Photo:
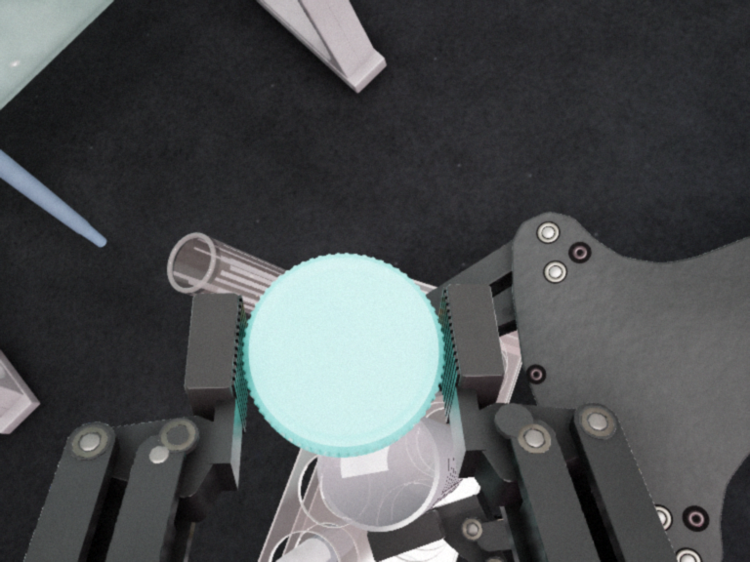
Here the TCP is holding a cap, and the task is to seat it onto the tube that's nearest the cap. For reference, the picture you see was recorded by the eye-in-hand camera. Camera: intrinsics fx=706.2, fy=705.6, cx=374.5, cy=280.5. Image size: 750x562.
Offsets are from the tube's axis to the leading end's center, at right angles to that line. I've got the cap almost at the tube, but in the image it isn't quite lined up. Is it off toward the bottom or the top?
top

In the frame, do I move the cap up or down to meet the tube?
down

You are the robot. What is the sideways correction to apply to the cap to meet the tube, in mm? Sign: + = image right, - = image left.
-0.7 mm

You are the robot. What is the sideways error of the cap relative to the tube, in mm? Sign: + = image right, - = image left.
+0.7 mm

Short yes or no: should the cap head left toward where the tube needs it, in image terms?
Yes

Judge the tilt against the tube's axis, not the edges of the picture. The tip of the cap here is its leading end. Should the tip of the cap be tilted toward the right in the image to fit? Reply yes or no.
yes

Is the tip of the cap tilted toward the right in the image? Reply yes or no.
no
